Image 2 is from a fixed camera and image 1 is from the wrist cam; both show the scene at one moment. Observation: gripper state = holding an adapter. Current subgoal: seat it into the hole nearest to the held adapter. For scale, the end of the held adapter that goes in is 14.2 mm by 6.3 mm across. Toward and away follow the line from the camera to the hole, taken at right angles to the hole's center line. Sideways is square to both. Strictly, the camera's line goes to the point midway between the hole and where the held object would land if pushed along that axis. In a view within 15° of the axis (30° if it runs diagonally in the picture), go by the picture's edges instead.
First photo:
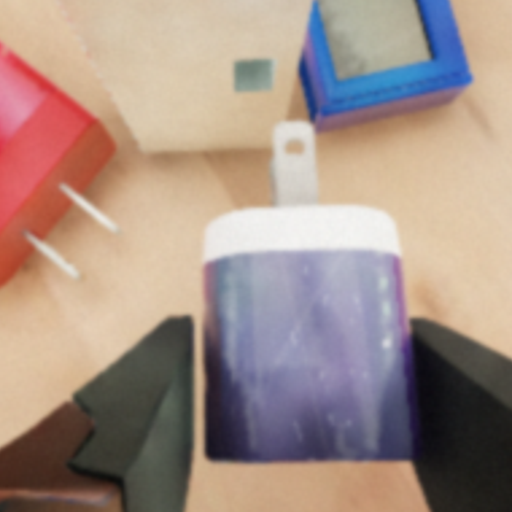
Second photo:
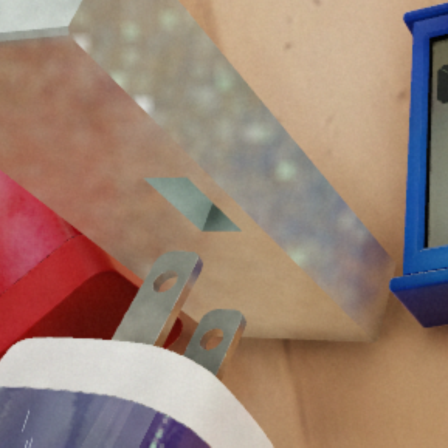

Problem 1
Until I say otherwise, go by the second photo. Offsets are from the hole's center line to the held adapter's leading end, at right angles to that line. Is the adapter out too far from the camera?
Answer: No

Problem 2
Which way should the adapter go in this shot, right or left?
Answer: It should go left.

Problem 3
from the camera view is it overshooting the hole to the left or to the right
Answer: to the right

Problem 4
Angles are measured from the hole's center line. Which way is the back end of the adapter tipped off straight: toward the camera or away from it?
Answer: The back end is tipped toward the camera.

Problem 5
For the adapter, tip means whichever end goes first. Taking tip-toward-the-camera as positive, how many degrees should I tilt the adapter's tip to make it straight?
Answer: 7 degrees

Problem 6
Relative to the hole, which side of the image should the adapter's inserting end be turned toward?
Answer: Left

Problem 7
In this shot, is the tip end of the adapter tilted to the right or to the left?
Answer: It's tilted to the right.

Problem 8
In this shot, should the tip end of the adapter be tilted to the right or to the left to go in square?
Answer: It should be tilted to the left.
